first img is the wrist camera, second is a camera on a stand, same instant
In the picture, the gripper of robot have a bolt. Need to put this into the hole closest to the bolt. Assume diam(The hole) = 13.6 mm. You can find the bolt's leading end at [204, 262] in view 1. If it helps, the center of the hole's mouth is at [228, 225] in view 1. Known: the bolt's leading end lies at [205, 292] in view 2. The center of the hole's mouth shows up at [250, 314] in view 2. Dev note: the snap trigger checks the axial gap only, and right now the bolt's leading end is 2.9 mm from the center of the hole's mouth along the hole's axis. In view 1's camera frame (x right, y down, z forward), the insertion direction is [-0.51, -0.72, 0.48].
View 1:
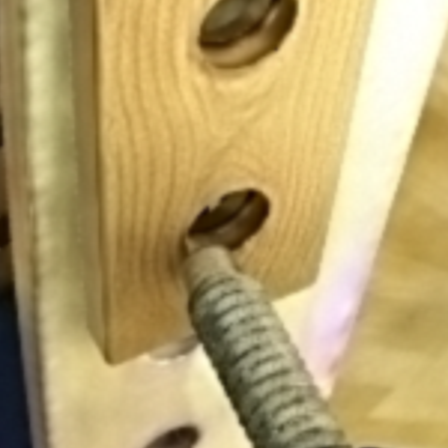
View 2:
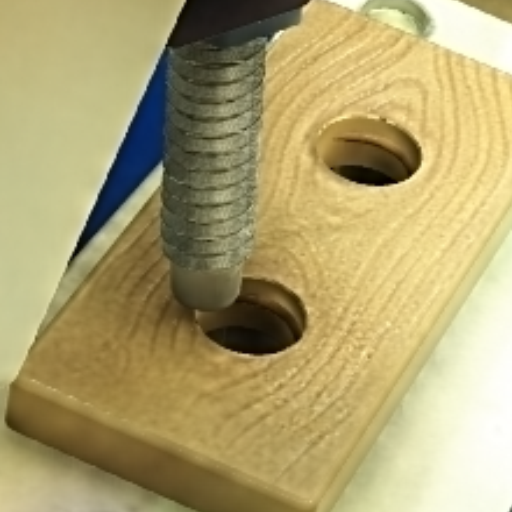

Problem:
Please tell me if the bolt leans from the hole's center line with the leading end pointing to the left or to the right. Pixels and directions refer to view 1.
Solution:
Right

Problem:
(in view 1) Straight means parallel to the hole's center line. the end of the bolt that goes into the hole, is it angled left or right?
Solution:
right

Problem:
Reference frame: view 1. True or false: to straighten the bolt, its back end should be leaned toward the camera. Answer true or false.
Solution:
false

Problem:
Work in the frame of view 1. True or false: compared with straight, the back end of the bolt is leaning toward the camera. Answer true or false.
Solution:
true
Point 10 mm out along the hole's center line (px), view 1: [262, 272]
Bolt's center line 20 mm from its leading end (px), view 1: [259, 366]
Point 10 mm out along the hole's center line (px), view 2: [262, 254]
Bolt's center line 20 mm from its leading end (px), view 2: [211, 157]
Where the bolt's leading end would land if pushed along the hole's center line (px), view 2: [202, 310]
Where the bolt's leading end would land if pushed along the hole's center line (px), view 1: [195, 249]

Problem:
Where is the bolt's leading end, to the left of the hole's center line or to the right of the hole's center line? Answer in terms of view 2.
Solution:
Left

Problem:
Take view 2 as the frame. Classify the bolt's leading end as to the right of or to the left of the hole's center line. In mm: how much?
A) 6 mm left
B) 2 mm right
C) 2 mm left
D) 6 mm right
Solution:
A
